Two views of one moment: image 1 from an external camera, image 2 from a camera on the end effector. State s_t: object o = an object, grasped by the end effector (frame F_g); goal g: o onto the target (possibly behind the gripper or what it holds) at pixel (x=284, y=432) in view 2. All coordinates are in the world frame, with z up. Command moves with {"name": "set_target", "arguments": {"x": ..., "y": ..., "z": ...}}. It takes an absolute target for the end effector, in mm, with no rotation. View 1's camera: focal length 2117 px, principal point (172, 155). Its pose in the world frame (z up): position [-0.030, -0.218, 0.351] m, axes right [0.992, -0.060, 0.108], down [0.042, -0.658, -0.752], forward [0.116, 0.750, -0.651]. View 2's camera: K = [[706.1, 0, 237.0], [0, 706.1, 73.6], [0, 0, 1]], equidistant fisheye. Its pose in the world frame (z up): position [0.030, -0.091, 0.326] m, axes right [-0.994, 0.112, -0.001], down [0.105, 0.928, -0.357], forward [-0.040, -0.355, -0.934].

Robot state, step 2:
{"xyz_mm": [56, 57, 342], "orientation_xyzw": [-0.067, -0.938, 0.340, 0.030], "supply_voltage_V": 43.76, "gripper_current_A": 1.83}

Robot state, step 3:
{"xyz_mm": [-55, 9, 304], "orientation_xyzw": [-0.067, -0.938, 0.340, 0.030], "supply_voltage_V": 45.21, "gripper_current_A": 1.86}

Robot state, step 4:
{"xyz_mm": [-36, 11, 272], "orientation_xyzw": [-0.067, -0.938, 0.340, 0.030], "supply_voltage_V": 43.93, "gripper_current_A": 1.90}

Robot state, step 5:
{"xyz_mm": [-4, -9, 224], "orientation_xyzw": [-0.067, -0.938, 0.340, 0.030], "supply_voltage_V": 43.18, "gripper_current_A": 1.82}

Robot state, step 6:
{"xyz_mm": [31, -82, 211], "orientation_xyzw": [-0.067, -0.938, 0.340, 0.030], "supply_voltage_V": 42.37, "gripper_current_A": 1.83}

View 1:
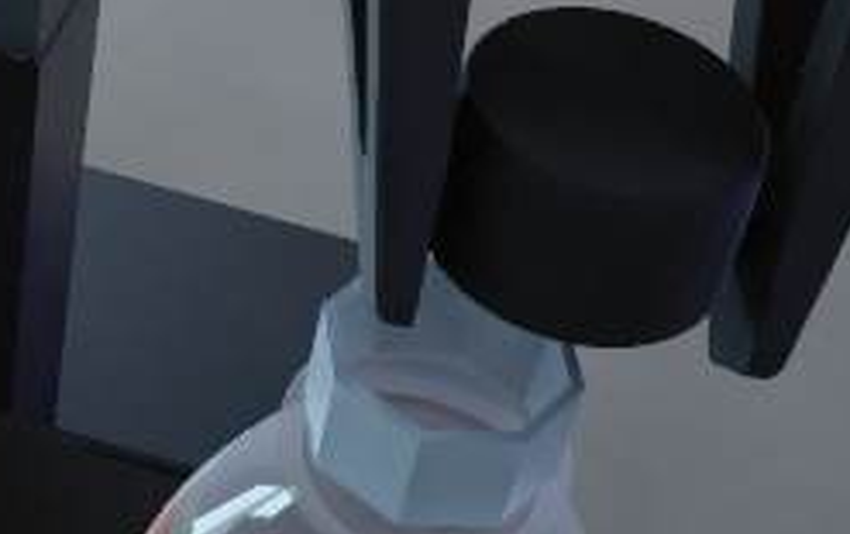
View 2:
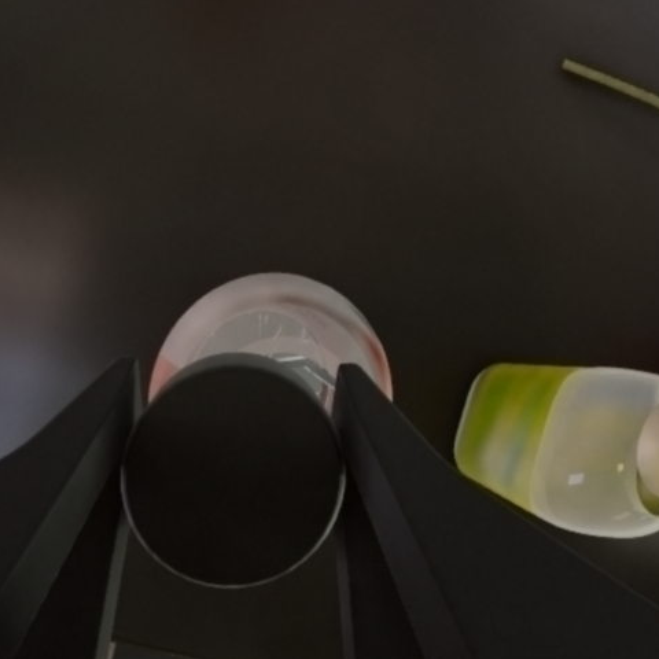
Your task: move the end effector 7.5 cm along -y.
{"name": "set_target", "arguments": {"x": 31, "y": -157, "z": 211}}
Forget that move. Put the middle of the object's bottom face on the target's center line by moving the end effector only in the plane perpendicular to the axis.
{"name": "set_target", "arguments": {"x": 22, "y": -82, "z": 211}}
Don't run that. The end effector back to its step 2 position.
{"name": "set_target", "arguments": {"x": 56, "y": 57, "z": 342}}
